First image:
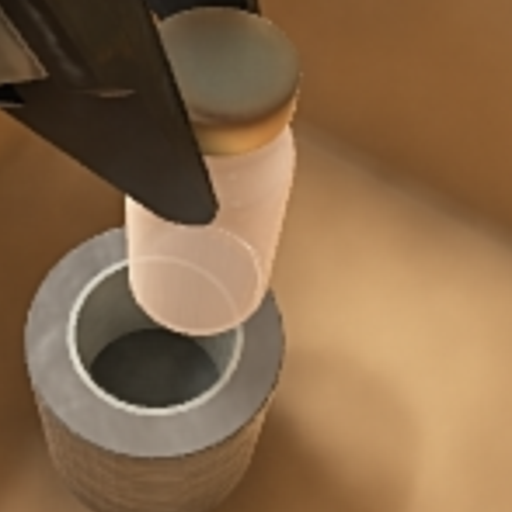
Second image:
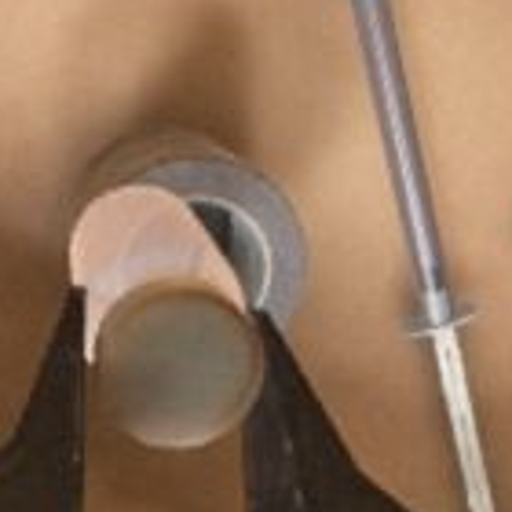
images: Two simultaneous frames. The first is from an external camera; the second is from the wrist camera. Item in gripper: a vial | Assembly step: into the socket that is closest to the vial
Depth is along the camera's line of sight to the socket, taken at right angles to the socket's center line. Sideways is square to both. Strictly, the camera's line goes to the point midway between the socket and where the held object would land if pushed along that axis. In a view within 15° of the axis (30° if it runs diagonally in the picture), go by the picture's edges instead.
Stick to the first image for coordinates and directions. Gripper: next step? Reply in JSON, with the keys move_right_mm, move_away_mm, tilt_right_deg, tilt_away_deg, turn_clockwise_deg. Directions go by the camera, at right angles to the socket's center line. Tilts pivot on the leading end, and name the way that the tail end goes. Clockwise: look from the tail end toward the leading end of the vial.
{"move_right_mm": -6.2, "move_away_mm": -10.0, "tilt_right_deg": 1, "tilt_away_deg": -1, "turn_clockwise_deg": 0}
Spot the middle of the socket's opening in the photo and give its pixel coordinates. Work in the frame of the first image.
(155, 330)
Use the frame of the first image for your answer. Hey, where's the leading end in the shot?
(198, 276)
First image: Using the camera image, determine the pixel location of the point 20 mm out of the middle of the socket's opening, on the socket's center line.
(158, 271)
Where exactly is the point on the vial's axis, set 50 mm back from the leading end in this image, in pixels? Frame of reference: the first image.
(218, 71)
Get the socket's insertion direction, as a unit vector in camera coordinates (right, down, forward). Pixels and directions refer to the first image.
[-0.05, 0.57, 0.82]
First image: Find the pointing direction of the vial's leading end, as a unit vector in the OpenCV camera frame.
[-0.04, 0.58, 0.81]
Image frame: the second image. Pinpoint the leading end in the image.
(137, 248)
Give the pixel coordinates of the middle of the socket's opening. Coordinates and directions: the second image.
(194, 272)
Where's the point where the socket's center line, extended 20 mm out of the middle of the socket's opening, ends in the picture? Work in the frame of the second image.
(217, 310)
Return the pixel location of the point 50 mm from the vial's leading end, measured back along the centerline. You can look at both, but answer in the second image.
(179, 367)
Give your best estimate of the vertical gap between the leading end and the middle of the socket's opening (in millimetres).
1.3 mm
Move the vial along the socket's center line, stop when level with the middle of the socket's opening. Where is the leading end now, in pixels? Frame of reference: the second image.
(136, 246)
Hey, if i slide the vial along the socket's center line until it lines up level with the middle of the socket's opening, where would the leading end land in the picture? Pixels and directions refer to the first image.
(197, 279)
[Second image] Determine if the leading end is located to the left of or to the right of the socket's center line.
left
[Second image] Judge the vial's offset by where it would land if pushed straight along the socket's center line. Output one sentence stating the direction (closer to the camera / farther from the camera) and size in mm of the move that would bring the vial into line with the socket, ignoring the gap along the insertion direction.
Move it 9.5 mm farther from the camera.
